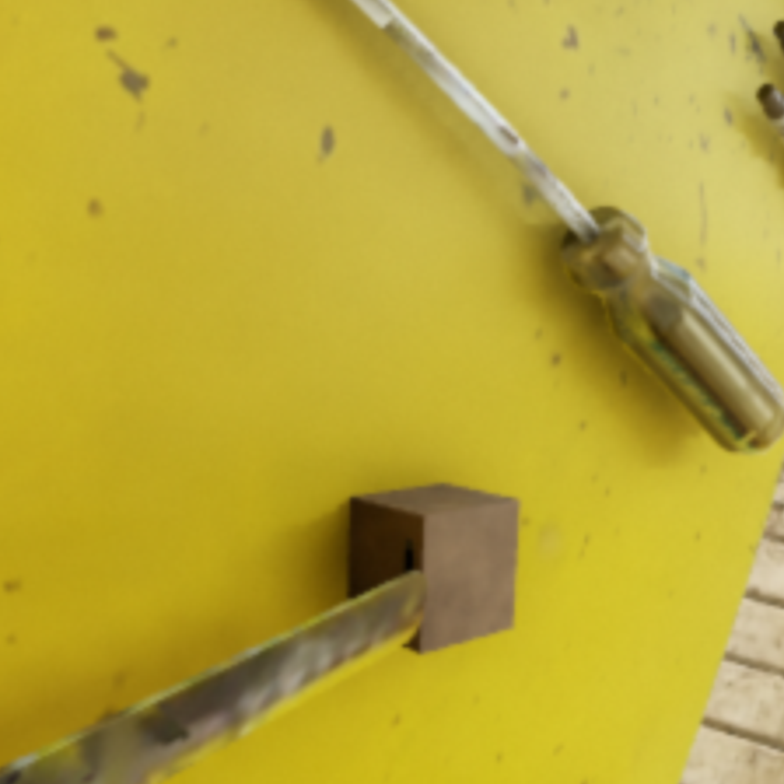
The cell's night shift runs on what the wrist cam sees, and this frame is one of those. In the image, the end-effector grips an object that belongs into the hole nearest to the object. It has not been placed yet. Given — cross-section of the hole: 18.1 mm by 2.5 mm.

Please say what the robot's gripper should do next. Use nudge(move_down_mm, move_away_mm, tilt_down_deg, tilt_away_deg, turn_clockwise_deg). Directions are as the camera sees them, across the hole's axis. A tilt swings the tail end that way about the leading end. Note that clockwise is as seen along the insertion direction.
nudge(-3.1, 6.4, -8, 13, -11)
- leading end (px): (423, 599)
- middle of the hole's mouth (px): (408, 588)
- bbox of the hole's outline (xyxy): [403, 548, 413, 628]
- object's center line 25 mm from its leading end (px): (356, 634)
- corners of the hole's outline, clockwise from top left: (405, 548), (413, 550), (410, 628), (403, 625)
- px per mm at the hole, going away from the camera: 2.9
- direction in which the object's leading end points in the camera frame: [0.55, -0.23, 0.80]
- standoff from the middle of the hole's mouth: 0.0022 m
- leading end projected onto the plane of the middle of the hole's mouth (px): (430, 598)
